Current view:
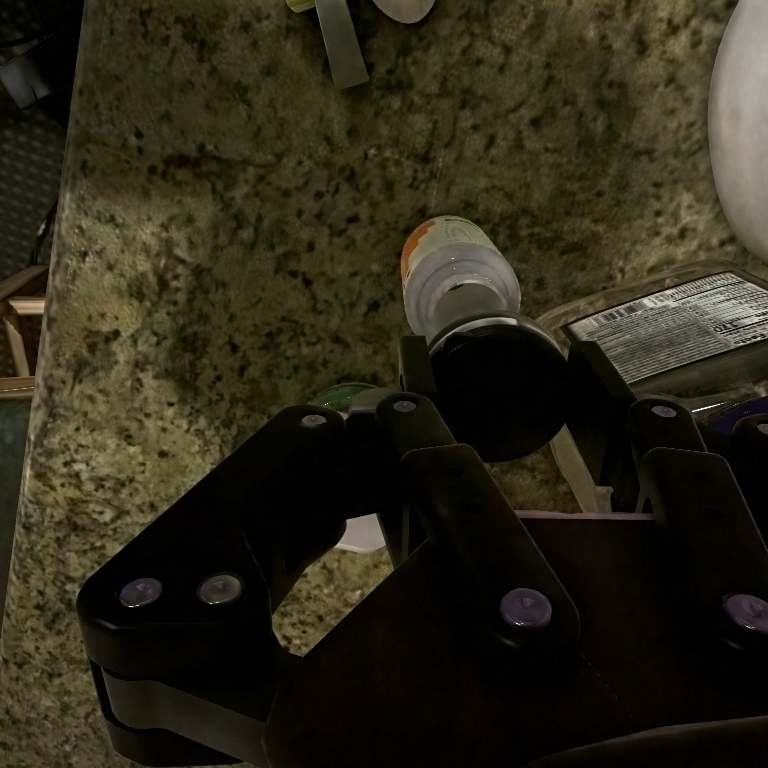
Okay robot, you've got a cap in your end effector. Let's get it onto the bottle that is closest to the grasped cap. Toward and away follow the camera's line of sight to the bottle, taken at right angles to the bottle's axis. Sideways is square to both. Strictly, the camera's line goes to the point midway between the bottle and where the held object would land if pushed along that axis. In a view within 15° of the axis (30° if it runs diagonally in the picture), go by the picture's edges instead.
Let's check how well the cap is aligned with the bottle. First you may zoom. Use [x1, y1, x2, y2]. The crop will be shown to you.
[260, 110, 630, 480]
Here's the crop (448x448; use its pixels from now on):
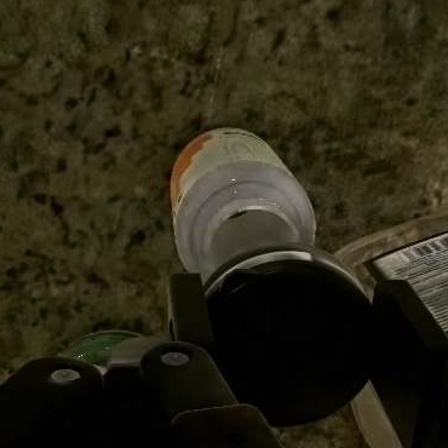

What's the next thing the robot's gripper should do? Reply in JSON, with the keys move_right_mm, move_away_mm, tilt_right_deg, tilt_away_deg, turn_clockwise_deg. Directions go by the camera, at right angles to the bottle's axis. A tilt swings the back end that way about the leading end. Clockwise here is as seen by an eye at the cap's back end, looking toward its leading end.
{"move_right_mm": 0.5, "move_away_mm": 9.3, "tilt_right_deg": 3, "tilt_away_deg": -4, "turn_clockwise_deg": 0}
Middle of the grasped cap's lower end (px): (278, 322)
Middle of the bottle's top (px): (253, 253)
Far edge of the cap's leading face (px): (305, 391)
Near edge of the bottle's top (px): (235, 209)
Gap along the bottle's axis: 78.0 mm
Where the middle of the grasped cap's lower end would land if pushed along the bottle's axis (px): (241, 228)
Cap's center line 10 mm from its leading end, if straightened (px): (285, 340)
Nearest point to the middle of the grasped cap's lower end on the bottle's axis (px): (293, 355)
